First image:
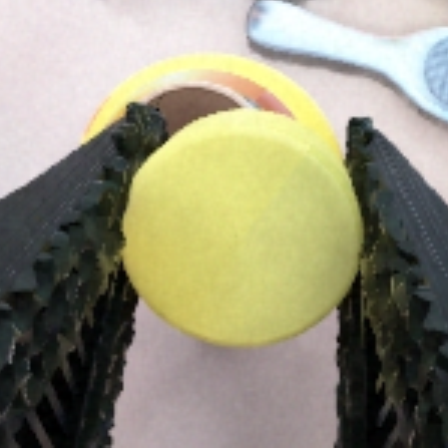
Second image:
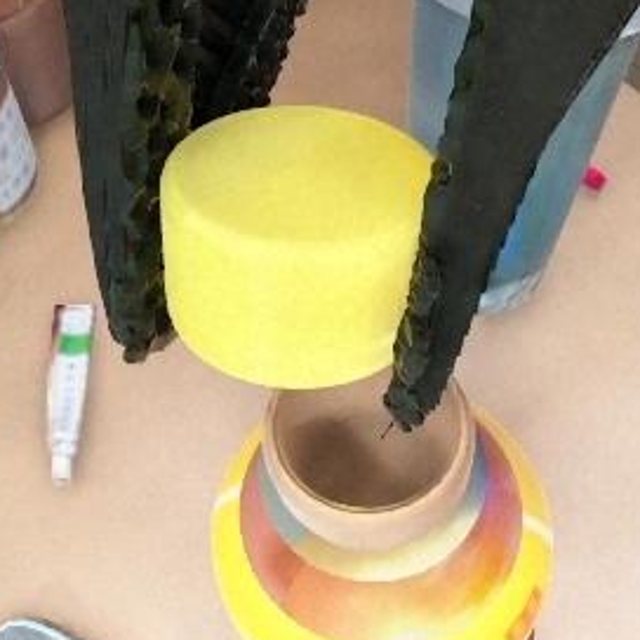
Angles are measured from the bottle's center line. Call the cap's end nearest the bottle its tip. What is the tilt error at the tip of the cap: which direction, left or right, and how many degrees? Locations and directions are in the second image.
Left, 9°
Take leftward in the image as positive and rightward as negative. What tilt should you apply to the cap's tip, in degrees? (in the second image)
-9°
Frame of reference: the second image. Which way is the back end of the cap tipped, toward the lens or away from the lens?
Away from the lens
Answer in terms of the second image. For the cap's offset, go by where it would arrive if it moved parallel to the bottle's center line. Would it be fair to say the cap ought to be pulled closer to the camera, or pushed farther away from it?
pulled
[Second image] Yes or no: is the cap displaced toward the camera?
No
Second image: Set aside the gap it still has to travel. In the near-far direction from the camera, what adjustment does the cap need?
Move it nearer the camera.
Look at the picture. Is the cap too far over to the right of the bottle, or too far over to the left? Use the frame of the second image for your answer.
left
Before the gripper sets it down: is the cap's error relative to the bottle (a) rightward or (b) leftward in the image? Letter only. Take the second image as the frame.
b
